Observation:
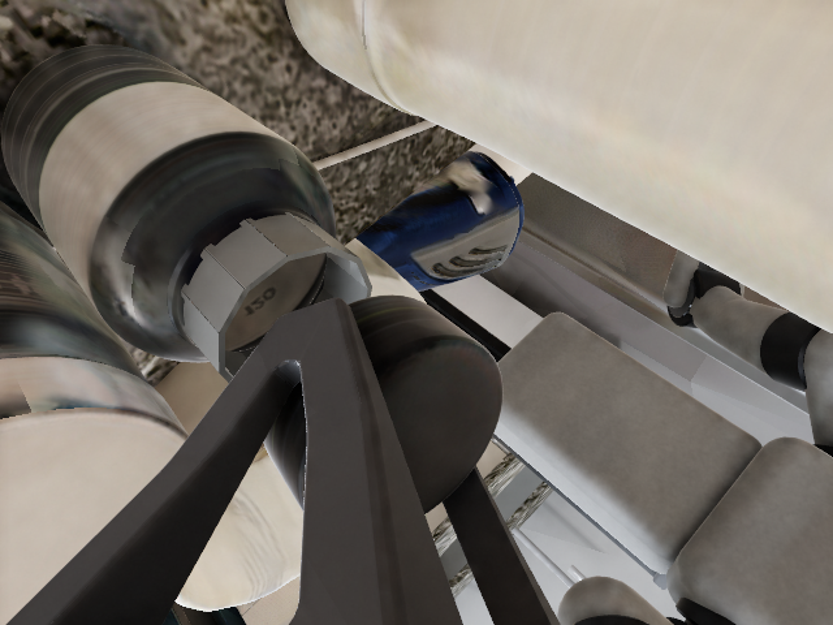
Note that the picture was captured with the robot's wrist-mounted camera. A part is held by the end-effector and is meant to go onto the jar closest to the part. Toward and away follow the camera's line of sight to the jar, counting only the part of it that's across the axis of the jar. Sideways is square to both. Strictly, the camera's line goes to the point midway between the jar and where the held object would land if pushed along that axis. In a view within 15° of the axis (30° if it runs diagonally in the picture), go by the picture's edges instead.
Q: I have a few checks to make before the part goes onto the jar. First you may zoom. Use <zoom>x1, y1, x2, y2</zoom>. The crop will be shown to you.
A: <zoom>90, 130, 500, 540</zoom>
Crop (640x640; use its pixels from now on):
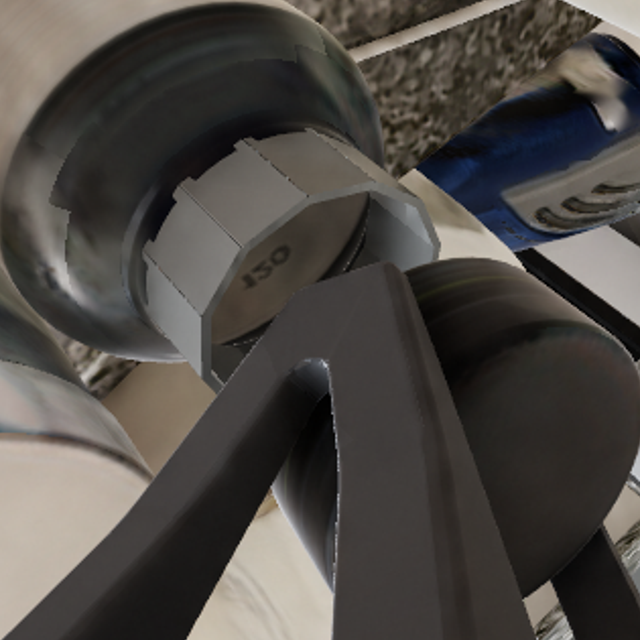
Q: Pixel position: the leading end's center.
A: [426, 405]
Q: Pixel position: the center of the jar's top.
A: [330, 306]
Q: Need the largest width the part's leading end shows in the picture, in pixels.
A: 341 px
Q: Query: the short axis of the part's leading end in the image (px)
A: 234 px
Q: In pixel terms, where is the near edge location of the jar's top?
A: [255, 233]
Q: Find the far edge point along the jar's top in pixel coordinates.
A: [387, 362]
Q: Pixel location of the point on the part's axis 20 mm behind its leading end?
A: [504, 492]
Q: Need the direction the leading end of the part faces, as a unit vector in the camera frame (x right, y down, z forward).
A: [-0.55, -0.44, 0.71]
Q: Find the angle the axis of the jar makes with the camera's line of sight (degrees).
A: 50 degrees
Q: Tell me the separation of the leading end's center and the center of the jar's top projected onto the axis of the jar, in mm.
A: 20.0 mm
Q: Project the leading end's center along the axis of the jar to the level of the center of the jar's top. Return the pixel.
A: [345, 326]
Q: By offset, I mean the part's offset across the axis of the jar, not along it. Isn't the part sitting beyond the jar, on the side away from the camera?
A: Yes
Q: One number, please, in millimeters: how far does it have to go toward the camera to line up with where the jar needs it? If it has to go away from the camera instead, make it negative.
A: +5.9 mm
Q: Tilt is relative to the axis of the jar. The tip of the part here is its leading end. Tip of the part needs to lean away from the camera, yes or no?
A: No
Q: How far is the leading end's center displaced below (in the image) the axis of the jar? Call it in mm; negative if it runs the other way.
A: +0.6
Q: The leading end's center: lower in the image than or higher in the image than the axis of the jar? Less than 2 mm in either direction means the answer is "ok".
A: ok
